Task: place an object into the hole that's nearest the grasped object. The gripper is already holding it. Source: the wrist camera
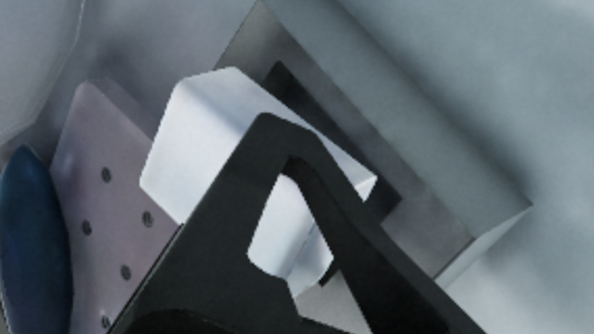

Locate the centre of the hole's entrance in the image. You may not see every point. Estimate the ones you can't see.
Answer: (300, 172)

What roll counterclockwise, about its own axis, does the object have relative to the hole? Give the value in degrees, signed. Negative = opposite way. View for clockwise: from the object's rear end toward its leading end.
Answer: +10

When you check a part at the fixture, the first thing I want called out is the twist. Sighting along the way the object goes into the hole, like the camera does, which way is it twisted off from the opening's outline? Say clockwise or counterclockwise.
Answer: counterclockwise

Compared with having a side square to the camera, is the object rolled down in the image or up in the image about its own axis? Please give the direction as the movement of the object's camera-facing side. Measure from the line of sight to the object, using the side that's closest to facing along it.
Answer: up

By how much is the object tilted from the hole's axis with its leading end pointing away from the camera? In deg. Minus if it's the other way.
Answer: +1

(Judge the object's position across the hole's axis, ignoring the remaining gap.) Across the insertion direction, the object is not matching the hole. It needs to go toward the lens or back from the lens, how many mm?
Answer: Toward the lens, 3 mm.

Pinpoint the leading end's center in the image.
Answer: (279, 169)

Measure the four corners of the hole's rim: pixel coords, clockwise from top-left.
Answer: (279, 57), (403, 198), (322, 288), (215, 149)

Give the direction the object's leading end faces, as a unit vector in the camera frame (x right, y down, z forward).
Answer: [0.60, -0.17, 0.78]

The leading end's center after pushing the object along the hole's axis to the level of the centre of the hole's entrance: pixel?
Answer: (290, 165)

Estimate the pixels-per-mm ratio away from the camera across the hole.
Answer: 3.1
